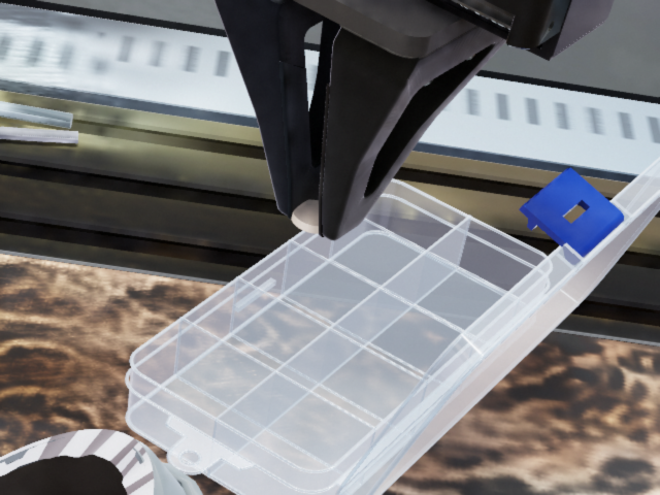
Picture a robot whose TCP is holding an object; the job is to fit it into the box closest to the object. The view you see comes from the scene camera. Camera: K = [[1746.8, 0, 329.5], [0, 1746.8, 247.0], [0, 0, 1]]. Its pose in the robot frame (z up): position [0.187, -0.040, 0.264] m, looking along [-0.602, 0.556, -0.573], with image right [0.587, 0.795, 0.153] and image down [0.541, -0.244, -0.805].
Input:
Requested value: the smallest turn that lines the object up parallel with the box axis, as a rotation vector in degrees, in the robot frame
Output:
[1, -1, 0]

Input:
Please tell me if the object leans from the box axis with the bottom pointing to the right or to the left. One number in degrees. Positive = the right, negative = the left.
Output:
-2

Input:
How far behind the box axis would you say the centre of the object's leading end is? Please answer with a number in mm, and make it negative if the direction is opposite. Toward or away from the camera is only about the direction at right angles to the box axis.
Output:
-6

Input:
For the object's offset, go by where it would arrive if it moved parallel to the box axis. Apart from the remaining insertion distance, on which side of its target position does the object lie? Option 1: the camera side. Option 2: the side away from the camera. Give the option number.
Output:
1

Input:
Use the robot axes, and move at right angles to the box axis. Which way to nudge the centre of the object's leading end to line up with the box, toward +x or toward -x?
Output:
-x

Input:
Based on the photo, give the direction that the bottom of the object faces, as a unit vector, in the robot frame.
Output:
[-0.02, -0.02, -1.00]

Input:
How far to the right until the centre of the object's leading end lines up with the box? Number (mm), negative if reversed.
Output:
2

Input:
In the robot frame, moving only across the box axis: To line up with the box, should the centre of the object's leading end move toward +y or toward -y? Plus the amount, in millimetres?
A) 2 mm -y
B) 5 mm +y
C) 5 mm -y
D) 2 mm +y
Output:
B

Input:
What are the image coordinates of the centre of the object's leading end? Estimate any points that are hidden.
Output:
(312, 224)

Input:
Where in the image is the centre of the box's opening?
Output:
(309, 283)

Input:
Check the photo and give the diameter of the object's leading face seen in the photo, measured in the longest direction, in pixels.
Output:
45 px

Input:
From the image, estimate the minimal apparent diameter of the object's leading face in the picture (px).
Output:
25 px

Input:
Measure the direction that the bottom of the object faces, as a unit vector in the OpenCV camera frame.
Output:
[-0.18, 0.80, 0.57]

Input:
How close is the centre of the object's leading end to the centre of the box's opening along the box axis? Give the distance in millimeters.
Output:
23 mm

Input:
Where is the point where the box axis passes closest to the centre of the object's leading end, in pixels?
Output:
(322, 213)

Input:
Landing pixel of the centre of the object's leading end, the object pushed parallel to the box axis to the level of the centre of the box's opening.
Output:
(299, 293)
